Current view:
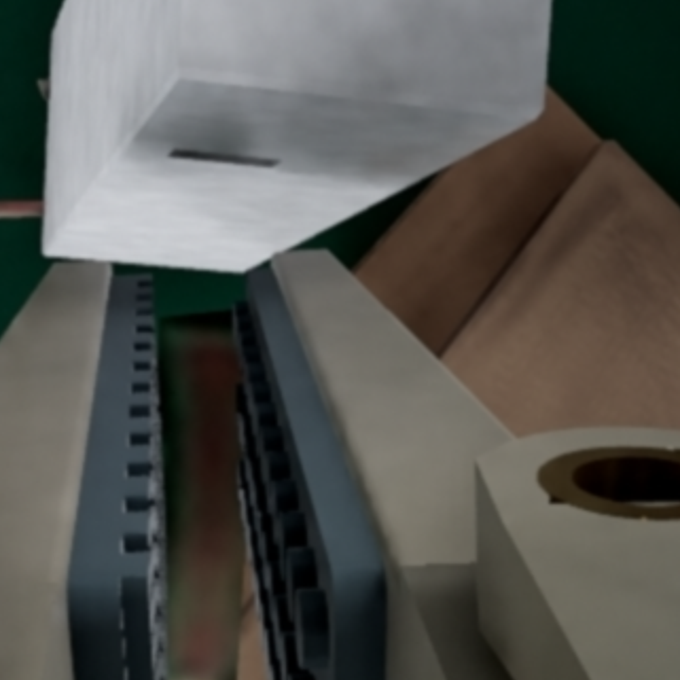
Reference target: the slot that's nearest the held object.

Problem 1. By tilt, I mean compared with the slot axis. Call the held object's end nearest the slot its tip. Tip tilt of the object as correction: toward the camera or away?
As correction, the tip should be tilted 5.8° toward the camera.
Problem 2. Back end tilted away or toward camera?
toward
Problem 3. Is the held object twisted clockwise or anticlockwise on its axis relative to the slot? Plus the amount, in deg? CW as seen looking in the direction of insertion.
Anticlockwise, 12.0°
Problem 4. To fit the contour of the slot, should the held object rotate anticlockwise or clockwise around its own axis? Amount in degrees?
Clockwise, 12.0°
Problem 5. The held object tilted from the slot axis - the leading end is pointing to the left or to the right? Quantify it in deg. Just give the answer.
Left, 0.1°
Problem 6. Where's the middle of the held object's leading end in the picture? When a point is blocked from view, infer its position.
[210, 306]
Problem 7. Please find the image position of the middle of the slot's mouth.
[224, 158]
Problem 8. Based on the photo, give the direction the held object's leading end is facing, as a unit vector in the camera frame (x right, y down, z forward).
[0.05, -1.00, 0.03]
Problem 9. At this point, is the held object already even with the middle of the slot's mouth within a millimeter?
No
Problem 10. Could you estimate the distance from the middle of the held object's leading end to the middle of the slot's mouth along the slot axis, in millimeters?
11.4 mm
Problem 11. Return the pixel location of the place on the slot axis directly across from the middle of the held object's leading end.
[216, 306]
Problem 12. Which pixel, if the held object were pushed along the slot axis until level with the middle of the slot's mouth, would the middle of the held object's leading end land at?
[218, 158]
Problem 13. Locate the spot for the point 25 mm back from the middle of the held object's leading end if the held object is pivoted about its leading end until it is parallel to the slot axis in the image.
[193, 623]
